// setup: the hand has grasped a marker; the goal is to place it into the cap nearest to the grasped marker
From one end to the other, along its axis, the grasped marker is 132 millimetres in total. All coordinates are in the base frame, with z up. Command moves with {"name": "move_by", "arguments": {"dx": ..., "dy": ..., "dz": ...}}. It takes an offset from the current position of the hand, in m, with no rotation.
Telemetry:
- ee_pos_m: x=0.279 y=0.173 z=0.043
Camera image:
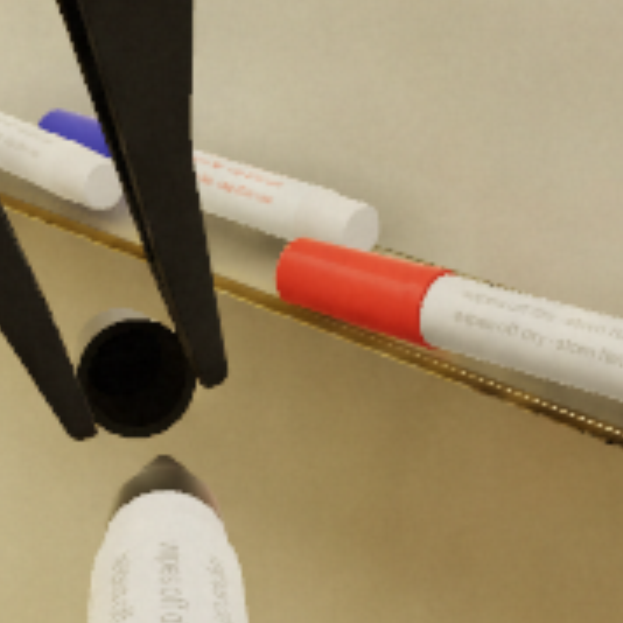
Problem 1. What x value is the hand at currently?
0.279 m
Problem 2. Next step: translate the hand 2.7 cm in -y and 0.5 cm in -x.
{"name": "move_by", "arguments": {"dx": -0.005, "dy": -0.027, "dz": 0.000}}
